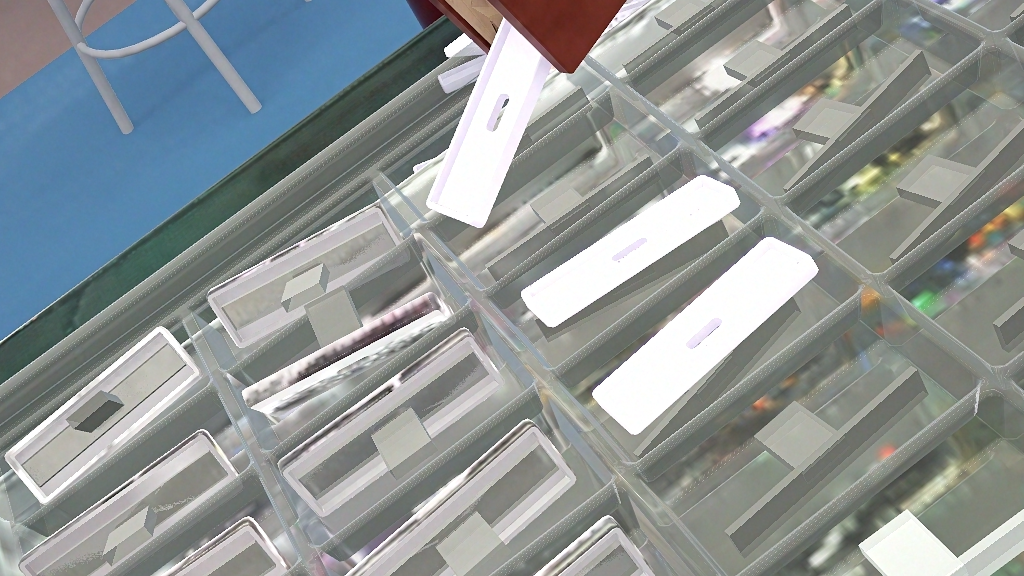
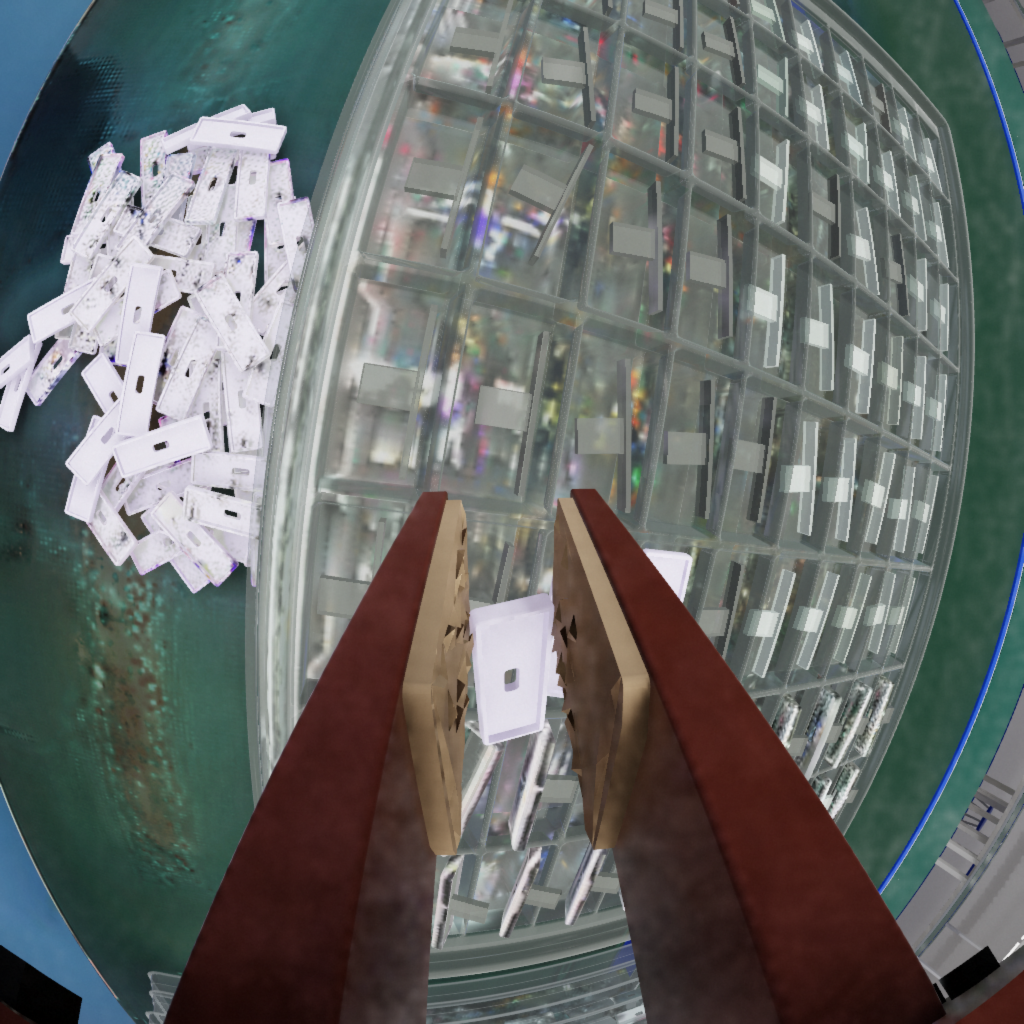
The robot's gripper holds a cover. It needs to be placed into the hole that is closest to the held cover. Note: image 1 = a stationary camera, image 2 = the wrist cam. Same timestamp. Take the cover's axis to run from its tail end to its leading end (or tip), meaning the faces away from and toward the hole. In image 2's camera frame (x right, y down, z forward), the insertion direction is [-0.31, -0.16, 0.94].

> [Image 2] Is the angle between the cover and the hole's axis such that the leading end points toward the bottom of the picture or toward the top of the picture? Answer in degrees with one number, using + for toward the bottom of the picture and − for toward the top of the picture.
-25
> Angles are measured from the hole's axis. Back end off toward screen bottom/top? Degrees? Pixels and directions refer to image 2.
Toward screen bottom, 25°
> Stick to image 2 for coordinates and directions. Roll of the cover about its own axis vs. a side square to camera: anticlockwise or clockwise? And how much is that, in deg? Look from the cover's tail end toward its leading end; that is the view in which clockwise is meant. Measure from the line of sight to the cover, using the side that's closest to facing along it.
12° clockwise
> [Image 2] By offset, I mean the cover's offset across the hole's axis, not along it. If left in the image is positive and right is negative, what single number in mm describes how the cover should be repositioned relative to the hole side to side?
+1.3 mm
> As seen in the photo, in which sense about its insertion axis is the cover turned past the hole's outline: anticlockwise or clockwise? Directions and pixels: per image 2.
anticlockwise
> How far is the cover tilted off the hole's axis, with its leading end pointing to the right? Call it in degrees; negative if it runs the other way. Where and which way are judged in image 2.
-1
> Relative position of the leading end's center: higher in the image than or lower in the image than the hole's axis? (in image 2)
lower
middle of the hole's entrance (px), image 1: (550, 186)
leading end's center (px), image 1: (504, 116)
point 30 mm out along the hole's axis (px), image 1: (477, 56)
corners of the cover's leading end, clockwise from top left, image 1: (523, 6), (574, 16), (484, 230), (436, 211)
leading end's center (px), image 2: (508, 672)
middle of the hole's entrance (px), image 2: (473, 623)
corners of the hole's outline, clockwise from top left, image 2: (435, 516), (540, 528), (506, 712), (410, 711)
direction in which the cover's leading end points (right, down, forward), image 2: [-0.31, -0.56, 0.77]
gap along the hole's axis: 18.9 mm
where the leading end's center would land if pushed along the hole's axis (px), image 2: (479, 630)
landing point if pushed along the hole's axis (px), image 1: (548, 195)
